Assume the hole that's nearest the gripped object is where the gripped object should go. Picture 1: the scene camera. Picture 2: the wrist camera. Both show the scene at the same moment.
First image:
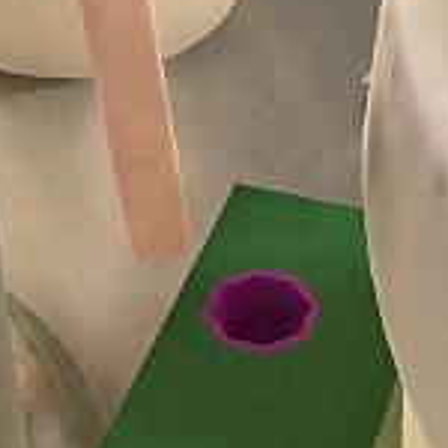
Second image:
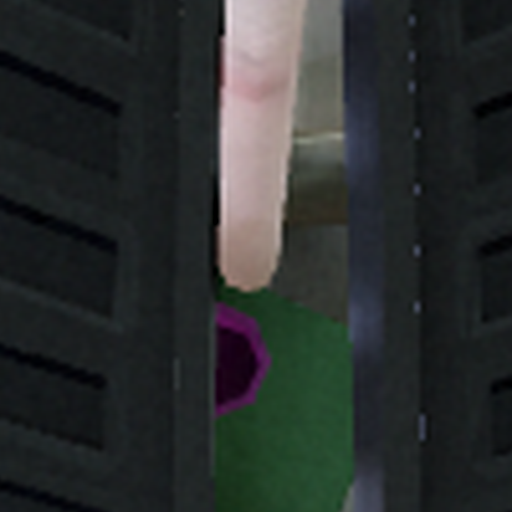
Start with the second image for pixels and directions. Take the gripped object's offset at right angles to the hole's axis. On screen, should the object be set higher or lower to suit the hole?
lower
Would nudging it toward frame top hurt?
Yes
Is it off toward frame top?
Yes
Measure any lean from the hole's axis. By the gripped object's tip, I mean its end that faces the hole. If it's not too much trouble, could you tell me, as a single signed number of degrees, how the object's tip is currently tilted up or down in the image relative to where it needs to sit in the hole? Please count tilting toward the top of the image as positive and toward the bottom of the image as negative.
-4°
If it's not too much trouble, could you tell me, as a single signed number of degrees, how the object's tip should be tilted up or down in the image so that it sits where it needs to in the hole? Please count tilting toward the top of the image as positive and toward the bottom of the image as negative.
+4°
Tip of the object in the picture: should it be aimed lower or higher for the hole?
higher
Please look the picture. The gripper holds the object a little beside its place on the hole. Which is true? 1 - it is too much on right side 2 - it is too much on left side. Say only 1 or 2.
1
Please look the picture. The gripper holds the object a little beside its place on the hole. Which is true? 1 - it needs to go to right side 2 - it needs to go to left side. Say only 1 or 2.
2
